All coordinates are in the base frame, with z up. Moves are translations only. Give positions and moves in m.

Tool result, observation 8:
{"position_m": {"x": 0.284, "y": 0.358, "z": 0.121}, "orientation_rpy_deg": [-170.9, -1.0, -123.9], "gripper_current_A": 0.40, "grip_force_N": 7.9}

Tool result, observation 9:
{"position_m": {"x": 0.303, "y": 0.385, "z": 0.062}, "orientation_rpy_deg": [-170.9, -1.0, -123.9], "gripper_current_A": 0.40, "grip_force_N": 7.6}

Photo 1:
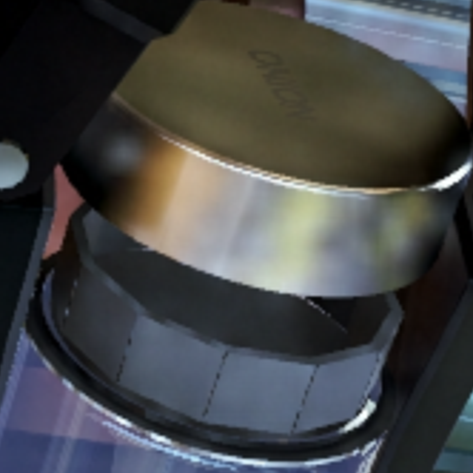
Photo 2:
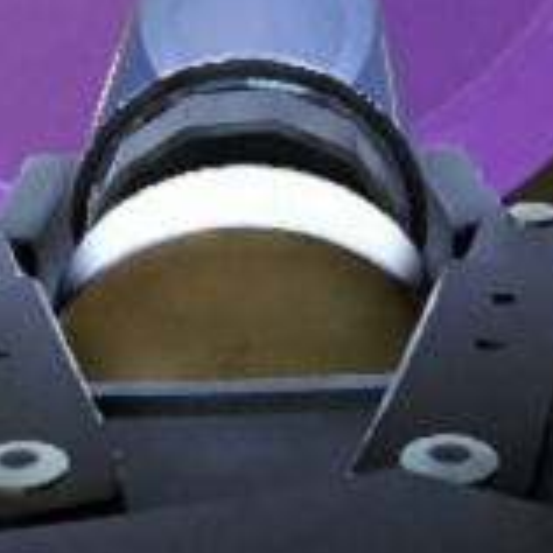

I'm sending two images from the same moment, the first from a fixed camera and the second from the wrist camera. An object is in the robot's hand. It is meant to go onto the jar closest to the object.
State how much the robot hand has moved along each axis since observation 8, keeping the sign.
{"x": 0.019, "y": 0.027, "z": -0.059}
